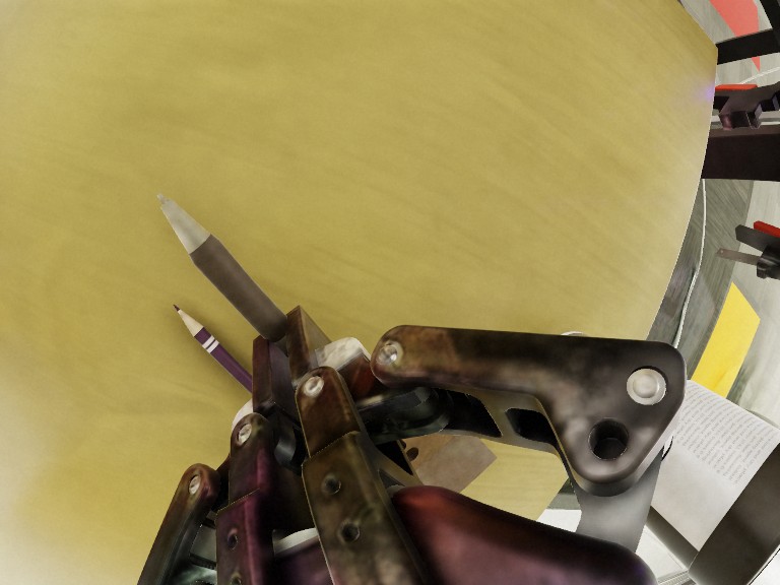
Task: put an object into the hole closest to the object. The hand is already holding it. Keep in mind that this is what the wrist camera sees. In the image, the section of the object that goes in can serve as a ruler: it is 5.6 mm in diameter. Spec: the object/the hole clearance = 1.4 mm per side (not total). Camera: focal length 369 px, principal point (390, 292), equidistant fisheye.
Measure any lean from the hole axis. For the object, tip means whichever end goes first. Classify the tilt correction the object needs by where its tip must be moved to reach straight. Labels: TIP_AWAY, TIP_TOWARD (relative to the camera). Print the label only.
TIP_TOWARD
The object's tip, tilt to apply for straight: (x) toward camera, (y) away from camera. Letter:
x
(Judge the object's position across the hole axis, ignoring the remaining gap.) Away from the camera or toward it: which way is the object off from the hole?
away
